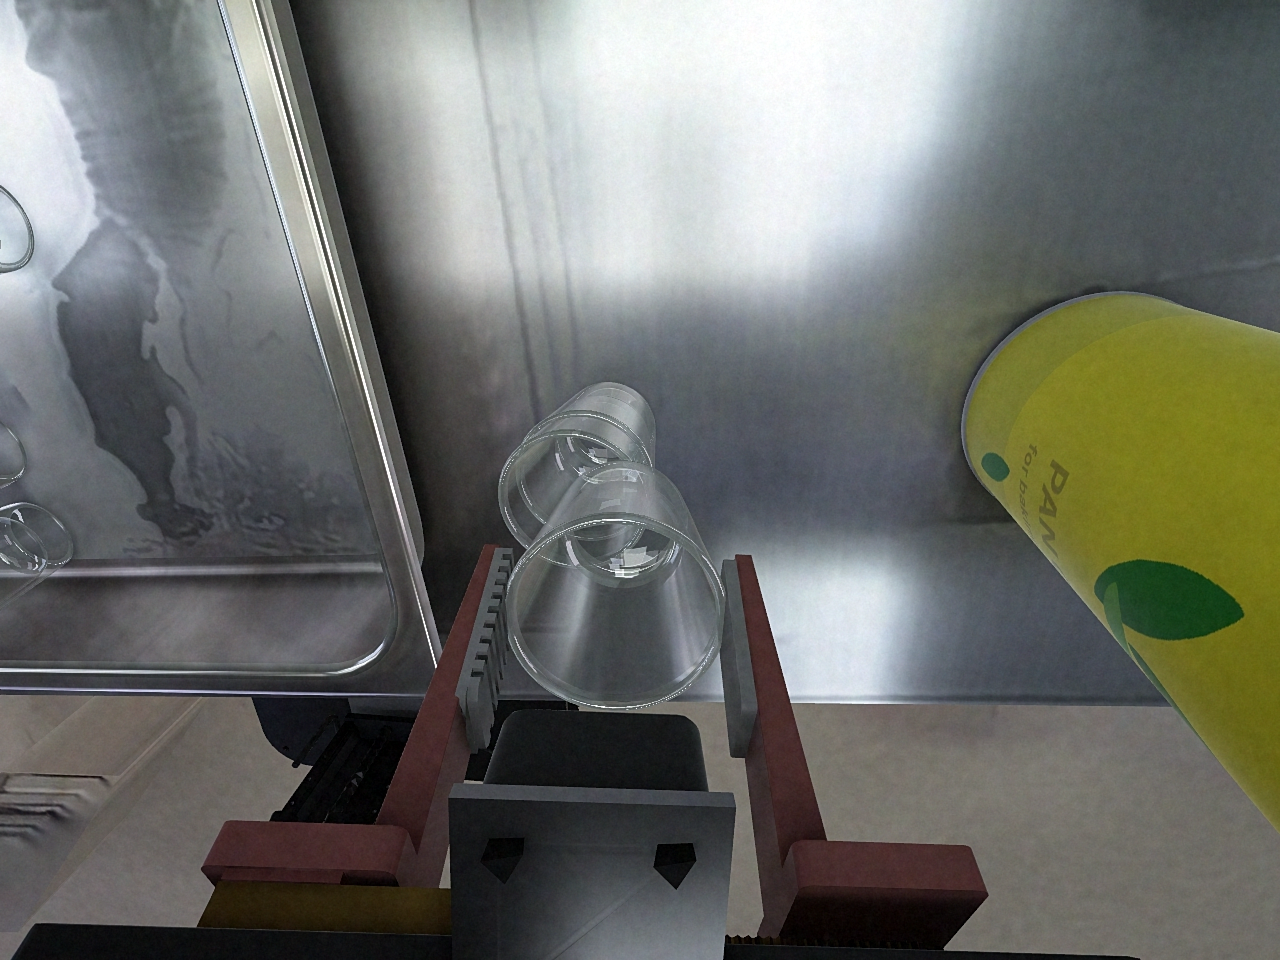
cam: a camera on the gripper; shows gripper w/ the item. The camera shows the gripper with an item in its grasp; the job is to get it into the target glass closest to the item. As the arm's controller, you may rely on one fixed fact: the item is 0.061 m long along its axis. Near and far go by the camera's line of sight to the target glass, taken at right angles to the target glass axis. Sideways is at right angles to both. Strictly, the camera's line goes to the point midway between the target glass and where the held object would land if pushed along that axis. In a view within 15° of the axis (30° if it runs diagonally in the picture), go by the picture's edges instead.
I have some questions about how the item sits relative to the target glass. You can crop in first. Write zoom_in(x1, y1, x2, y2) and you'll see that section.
zoom_in(490, 320, 890, 720)
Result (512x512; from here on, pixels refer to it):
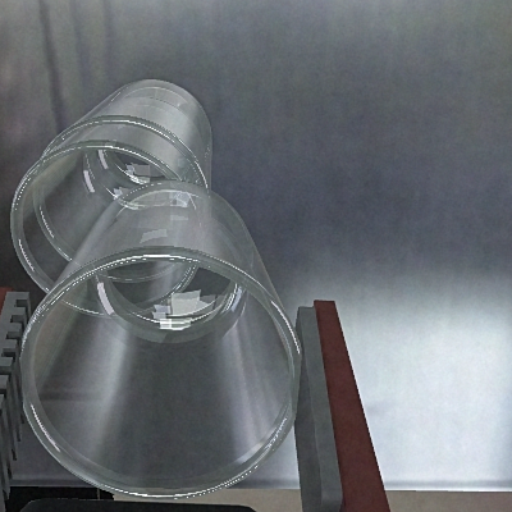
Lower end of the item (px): (170,254)
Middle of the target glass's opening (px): (105,235)
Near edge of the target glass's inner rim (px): (134,157)
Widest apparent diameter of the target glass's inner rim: 182 px
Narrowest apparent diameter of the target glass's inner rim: 157 px
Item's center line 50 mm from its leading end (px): (161,357)
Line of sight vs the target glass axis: 30 degrees
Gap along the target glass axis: 11.2 mm
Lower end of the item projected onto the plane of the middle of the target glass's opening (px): (177,234)

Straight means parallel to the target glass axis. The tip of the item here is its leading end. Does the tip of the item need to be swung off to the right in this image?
Yes.

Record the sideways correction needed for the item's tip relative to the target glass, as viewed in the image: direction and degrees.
Right, 4°

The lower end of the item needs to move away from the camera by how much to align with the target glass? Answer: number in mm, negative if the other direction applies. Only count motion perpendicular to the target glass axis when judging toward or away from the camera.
8.3

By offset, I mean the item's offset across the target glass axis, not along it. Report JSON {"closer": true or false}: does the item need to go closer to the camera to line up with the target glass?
{"closer": false}

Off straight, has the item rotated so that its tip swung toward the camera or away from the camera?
Away from the camera

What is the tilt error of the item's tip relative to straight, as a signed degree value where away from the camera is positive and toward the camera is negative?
+7°
